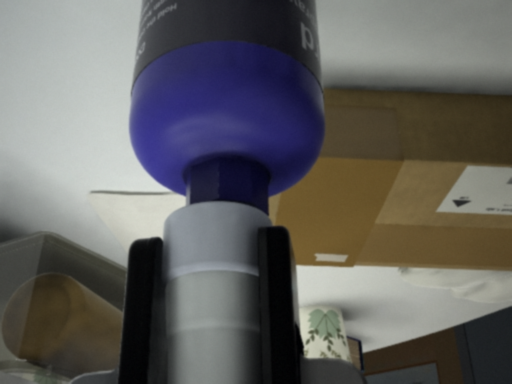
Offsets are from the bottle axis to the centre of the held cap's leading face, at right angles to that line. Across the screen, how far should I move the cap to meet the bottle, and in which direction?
1.9 mm to the right
